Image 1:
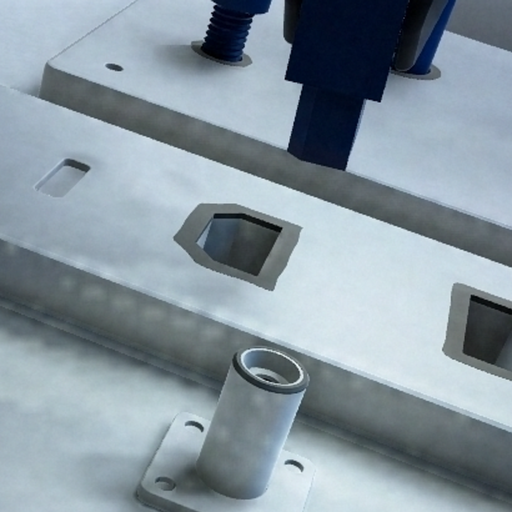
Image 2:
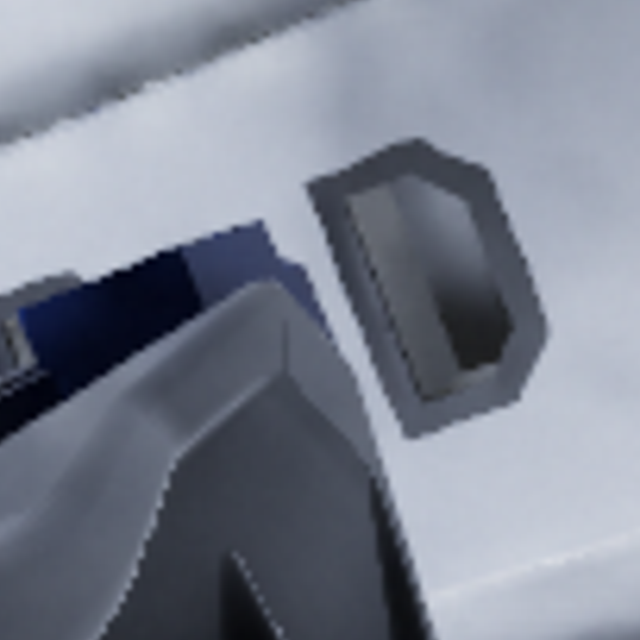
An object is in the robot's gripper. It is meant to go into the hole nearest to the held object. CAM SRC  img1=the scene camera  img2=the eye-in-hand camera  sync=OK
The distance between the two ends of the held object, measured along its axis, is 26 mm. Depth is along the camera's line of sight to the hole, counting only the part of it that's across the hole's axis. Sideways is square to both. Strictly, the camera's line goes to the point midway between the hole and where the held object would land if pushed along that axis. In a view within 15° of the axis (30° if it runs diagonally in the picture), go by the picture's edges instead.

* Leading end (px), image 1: (322, 143)
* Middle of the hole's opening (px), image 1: (239, 239)
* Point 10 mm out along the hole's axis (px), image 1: (260, 176)
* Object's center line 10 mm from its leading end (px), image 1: (341, 71)
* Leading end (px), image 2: (289, 360)
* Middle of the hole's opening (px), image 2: (432, 282)
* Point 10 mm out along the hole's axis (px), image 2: (392, 305)
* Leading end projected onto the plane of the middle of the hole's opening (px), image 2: (367, 317)
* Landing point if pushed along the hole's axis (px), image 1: (283, 253)
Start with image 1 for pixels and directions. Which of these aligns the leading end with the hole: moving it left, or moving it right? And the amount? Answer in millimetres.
6.5 mm left
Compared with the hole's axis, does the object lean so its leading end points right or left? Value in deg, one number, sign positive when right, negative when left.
+5
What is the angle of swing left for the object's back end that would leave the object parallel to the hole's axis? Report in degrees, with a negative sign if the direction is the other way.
-5
